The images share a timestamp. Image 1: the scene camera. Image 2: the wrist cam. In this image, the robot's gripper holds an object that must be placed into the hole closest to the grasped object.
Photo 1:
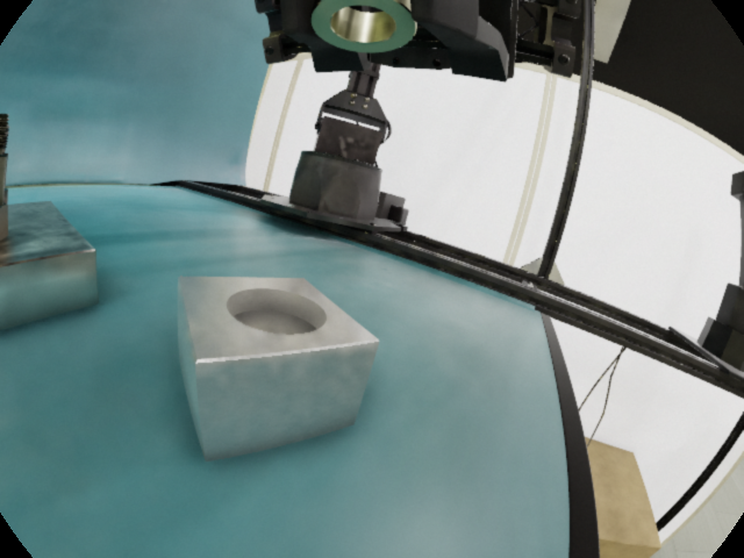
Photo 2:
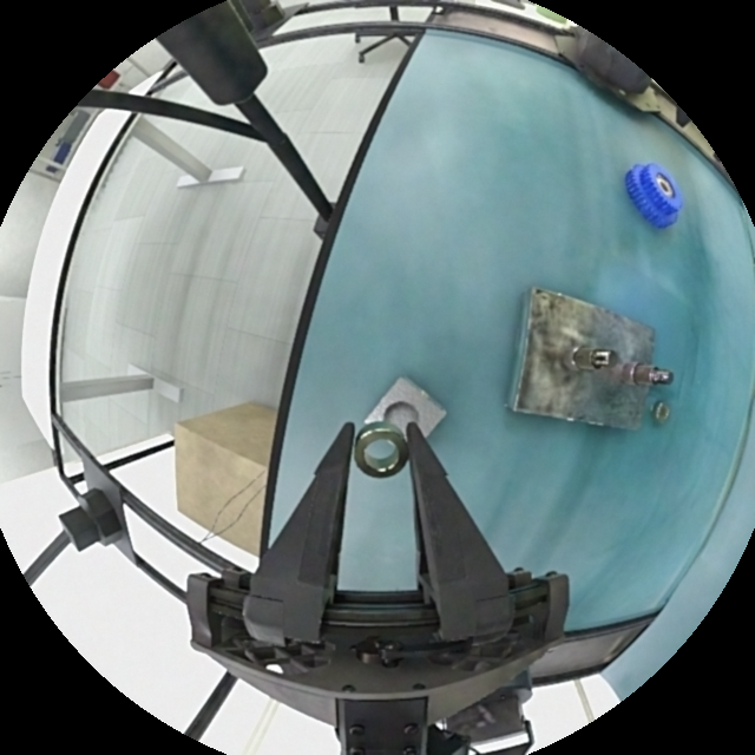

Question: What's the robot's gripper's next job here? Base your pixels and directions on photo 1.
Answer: Tilt the object's rear end 6.2° to the right and 9.3° nearer to the camera, pivoting on its leading end. Move the object 4.0 mm to the left and 6.2 mm further from the camera. Then slide it straight in.
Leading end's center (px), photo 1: (362, 26)
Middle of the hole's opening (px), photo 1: (276, 308)
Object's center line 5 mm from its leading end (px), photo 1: (365, 12)
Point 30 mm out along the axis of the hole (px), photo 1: (297, 195)
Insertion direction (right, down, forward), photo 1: [-0.24, 0.93, 0.27]
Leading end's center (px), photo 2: (380, 444)
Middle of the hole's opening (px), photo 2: (400, 419)
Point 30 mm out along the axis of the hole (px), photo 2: (398, 429)
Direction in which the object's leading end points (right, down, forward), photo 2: [-0.03, -0.17, 0.98]
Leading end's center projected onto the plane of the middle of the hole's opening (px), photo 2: (392, 414)
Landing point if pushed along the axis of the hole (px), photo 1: (290, 321)

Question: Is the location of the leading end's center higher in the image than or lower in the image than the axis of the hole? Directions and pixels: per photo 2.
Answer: Higher

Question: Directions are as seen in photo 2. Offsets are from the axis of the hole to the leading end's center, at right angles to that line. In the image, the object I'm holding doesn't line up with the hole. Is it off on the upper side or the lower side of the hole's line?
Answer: upper
